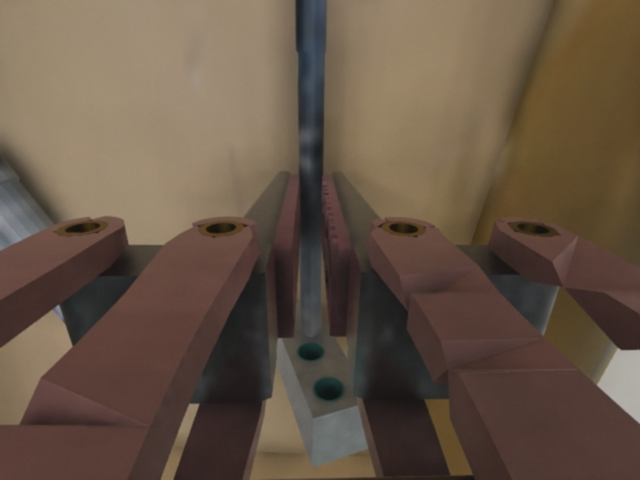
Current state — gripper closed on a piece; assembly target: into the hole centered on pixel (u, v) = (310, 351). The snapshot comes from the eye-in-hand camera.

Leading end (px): (310, 331)
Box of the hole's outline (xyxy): [298, 343, 322, 360]
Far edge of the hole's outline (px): (310, 343)
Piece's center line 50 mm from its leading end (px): (310, 205)
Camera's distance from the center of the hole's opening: 12.7 cm
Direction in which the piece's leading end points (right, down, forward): [-0.01, 0.92, 0.38]
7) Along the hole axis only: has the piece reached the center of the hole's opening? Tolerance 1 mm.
Yes
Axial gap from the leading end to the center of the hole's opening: 0.5 mm
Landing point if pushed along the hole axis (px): (310, 332)
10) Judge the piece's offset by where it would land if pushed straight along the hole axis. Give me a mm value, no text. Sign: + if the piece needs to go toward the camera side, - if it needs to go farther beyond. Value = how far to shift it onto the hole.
10.6
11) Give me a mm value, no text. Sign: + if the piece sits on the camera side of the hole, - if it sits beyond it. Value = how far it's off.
-10.6
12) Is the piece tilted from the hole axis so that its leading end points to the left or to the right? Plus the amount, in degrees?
Right, 1 degree
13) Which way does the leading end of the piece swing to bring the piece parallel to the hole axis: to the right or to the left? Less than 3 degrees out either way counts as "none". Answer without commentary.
none
